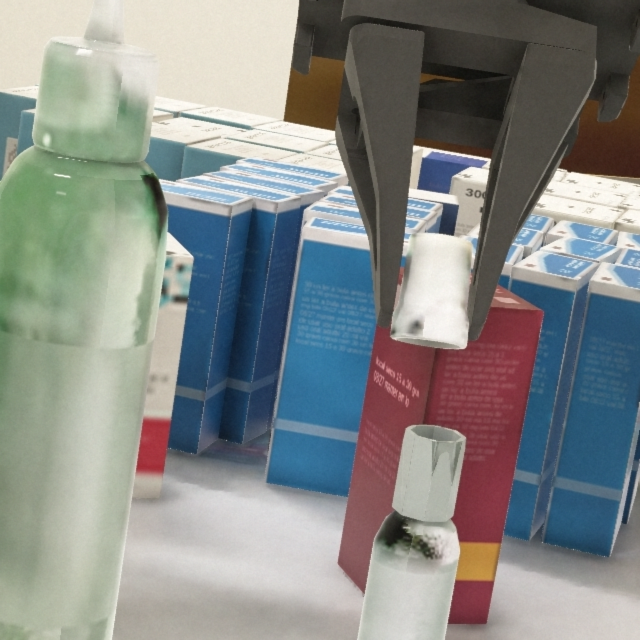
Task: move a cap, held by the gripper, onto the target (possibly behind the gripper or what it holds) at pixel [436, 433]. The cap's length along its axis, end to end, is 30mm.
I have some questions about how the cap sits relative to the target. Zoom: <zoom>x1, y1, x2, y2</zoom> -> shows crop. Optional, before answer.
<zoom>280, 160, 640, 520</zoom>
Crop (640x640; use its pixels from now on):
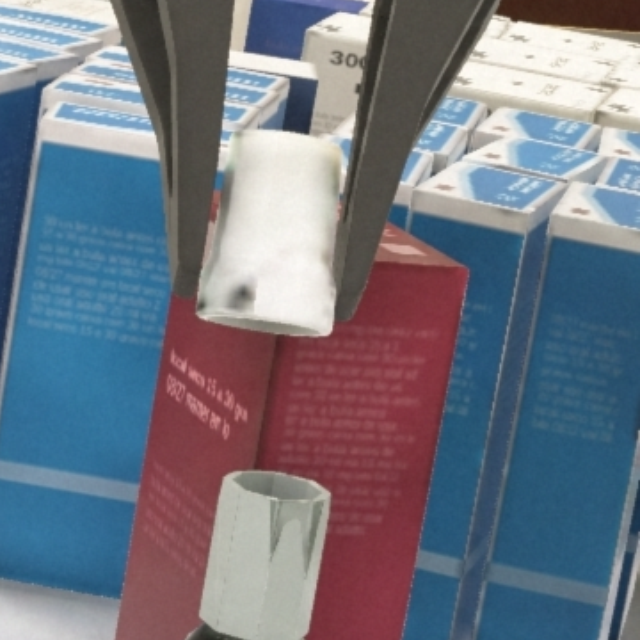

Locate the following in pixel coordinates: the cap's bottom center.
(263,325)

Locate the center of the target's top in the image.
(277,486)

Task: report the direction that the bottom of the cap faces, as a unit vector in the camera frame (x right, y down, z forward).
[-0.14, 0.99, -0.10]

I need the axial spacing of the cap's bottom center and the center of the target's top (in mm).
25

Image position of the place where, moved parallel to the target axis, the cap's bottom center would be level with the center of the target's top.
(237,479)

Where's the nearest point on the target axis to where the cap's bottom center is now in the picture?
(304,332)

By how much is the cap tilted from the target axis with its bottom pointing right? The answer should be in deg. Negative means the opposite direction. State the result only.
2

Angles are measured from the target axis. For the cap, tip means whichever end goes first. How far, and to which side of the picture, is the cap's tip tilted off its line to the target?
2° to the right

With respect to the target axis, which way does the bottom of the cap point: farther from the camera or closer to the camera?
Closer

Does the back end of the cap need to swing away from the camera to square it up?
No
